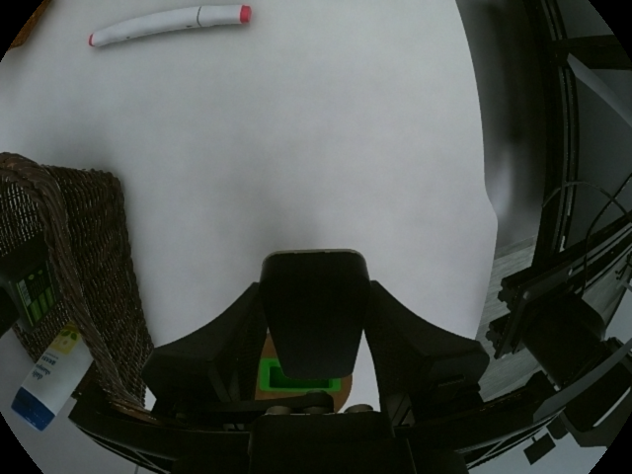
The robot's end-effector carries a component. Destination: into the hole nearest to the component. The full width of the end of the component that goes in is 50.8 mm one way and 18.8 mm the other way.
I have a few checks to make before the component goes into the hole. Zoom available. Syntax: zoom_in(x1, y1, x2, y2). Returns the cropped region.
zoom_in(230, 190, 430, 390)
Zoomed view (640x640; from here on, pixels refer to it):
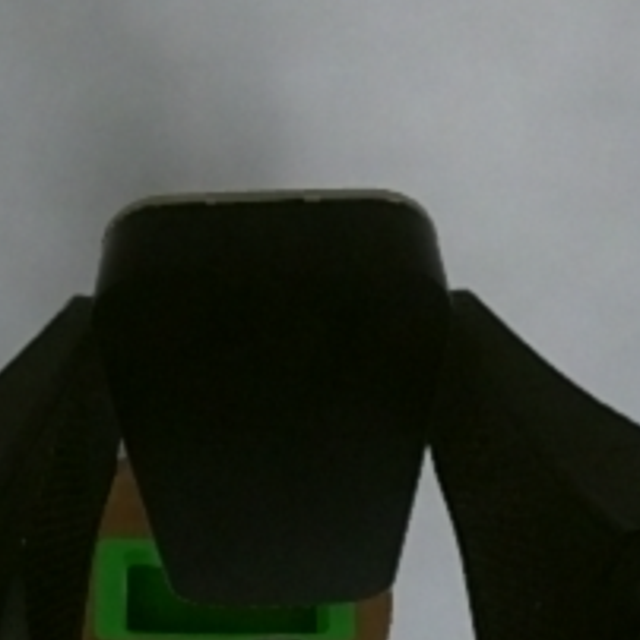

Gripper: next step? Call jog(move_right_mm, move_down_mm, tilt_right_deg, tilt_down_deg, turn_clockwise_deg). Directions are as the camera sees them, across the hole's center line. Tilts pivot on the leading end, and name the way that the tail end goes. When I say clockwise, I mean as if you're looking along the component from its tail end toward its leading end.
jog(-11.6, 0.0, 8, 12, -1)
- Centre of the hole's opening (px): (225, 593)
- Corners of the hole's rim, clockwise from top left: (123, 548), (326, 552), (330, 633), (120, 631)
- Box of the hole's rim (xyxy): [120, 548, 330, 633]
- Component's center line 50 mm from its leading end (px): (277, 468)
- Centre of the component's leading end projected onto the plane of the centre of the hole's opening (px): (269, 594)
